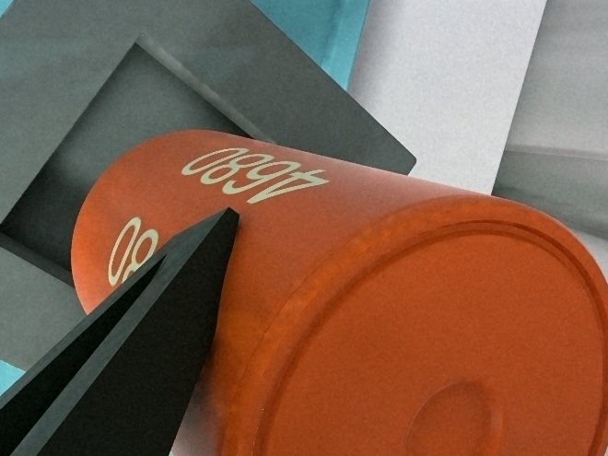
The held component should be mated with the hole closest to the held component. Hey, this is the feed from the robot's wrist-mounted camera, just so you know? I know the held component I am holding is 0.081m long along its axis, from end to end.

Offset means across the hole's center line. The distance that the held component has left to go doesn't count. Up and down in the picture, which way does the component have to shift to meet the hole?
Up
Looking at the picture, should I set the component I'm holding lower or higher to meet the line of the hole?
higher
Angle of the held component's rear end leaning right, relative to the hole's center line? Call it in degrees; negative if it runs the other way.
1
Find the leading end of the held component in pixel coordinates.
(199, 251)
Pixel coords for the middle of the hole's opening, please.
(170, 205)
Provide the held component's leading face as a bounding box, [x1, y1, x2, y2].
[70, 129, 307, 365]
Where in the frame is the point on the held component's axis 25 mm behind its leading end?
(246, 286)
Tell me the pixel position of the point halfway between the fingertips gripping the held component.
(344, 330)
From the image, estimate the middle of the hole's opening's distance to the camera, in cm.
15.5 cm
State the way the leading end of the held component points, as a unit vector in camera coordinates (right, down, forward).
[-0.49, -0.24, 0.84]
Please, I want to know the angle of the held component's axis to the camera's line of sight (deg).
22
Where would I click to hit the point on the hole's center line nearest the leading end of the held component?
(196, 222)
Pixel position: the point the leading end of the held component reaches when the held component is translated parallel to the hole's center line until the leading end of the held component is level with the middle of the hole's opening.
(172, 231)
